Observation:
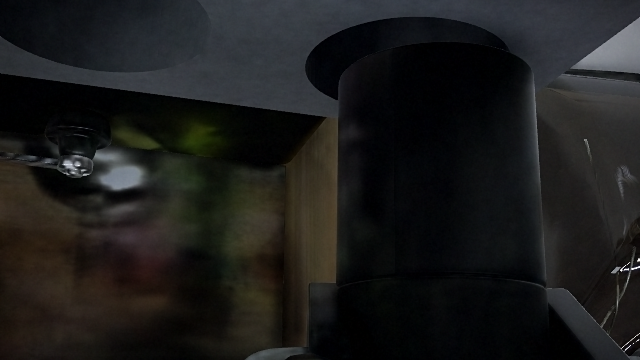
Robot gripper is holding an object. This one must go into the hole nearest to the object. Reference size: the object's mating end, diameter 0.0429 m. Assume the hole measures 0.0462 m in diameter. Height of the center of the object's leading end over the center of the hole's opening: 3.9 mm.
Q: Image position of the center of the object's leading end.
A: (434, 82)

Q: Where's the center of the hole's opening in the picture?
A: (406, 69)

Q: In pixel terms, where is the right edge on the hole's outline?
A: (511, 64)

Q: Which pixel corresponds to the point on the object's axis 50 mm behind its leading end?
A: (439, 307)

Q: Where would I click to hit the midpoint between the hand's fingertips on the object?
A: (432, 324)

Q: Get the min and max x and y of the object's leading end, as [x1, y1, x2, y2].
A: [338, 40, 533, 115]

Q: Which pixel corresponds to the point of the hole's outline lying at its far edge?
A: (409, 110)

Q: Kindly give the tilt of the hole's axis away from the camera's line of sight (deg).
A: 63°

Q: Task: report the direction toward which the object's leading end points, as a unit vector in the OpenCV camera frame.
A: [0.02, -0.96, 0.27]

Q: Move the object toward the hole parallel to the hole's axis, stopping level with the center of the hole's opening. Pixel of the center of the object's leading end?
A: (433, 66)

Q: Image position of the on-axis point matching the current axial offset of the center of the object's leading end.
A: (407, 85)

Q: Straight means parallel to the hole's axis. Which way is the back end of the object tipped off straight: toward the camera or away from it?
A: The back end is tipped away from the camera.

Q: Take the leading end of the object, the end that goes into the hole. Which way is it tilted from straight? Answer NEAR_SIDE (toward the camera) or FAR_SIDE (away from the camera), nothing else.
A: NEAR_SIDE

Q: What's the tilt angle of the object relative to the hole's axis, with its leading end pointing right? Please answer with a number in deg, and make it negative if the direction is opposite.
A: +1

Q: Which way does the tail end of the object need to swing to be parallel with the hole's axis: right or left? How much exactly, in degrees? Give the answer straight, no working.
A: right, 1°
